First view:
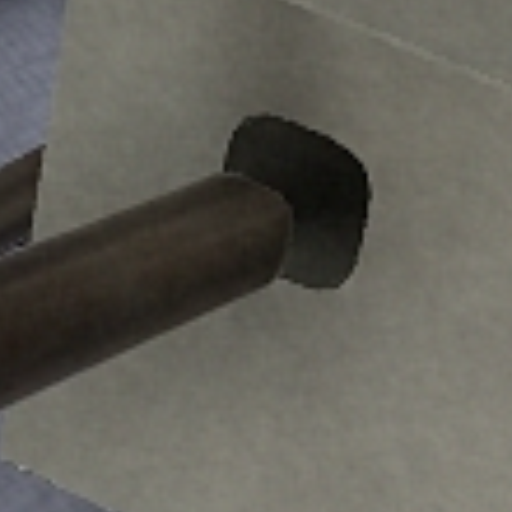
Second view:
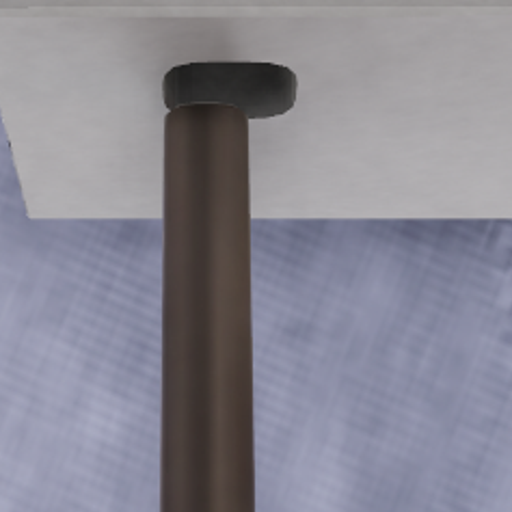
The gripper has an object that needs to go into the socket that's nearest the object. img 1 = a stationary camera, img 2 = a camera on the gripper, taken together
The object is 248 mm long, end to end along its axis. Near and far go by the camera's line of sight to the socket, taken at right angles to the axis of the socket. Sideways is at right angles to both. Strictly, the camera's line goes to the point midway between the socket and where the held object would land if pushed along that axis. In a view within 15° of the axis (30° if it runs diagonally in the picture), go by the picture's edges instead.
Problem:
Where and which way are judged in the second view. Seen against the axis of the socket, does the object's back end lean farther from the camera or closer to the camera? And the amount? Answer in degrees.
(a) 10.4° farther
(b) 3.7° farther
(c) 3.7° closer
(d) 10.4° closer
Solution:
c

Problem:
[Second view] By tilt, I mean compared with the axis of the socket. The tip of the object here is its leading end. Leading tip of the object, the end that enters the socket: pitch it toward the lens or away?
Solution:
Toward the lens

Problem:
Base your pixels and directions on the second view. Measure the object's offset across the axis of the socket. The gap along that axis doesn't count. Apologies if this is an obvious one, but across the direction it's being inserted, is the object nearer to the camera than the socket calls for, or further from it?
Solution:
further
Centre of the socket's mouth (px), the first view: [292, 202]
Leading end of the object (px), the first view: [250, 226]
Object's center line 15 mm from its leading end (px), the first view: [107, 287]
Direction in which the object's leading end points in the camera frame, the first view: [0.33, -0.29, 0.90]
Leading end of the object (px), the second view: [206, 118]
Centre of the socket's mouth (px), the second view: [229, 91]
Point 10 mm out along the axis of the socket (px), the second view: [230, 219]
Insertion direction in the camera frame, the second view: [0.00, -0.87, 0.50]
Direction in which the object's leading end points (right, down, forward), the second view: [0.00, -0.83, 0.55]
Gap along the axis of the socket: 1 mm
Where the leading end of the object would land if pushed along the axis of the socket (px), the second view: [206, 102]
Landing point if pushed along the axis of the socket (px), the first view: [261, 220]

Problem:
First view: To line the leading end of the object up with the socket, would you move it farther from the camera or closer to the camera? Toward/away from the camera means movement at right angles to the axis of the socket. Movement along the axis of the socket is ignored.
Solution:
Closer

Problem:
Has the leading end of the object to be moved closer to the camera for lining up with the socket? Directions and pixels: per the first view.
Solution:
Yes
